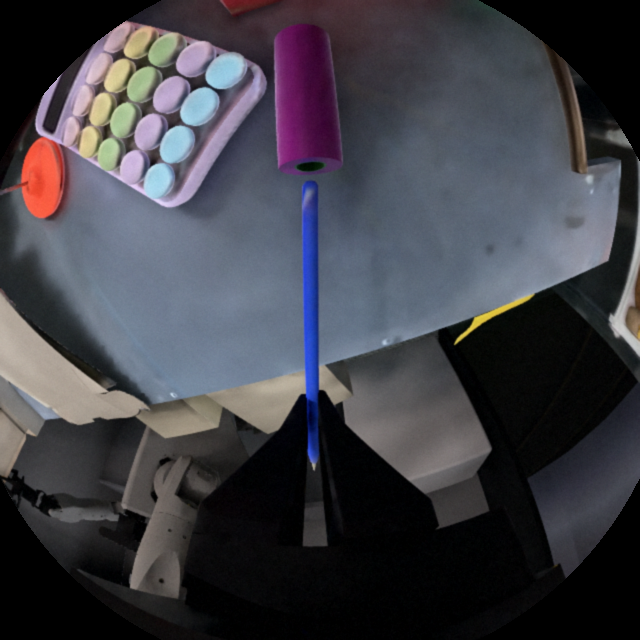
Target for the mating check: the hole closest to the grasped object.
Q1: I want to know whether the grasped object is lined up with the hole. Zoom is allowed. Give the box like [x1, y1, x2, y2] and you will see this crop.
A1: [240, 150, 380, 290]
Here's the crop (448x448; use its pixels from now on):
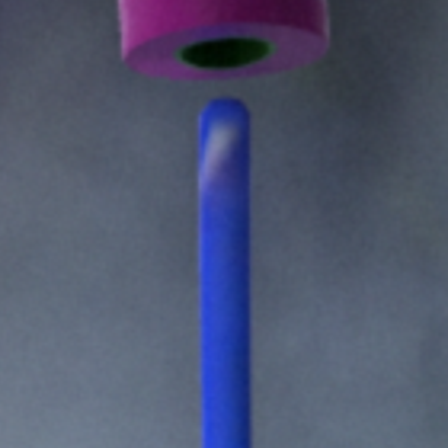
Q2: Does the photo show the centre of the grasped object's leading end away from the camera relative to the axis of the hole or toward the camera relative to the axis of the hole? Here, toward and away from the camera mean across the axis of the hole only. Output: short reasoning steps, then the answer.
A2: Leading end at (225, 99), hole at (226, 54)
Gap along the axis ≈ 2.6 mm
Pushed straight in, it lands at (223, 78)
Its miss has a component of 23.5 px away from the camera
Scale that way ≈ 2.38 px/mm
Offset = 23.5 / 2.38 = 9.9 mm
=> away
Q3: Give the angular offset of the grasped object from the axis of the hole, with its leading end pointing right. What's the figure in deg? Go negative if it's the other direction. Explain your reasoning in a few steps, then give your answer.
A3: Leading end at (225, 99)
30 mm back along its center line: (226, 355)
If it were straight, that would be at (242, 354)
The difference has a component of 16.3 px left
At about 8.72 px/mm, that's 16.3 / 8.72 = 1.9 mm
Its back end leans asin(1.9 / 30) = 4° that way, so its leading end points right
=> 4
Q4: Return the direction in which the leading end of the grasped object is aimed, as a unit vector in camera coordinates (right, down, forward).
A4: [0.00, -0.95, -0.31]
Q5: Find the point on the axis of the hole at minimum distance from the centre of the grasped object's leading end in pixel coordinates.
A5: (228, 77)
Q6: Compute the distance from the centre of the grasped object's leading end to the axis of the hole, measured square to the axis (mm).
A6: 9.8
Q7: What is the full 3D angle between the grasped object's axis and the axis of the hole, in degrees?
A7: 4
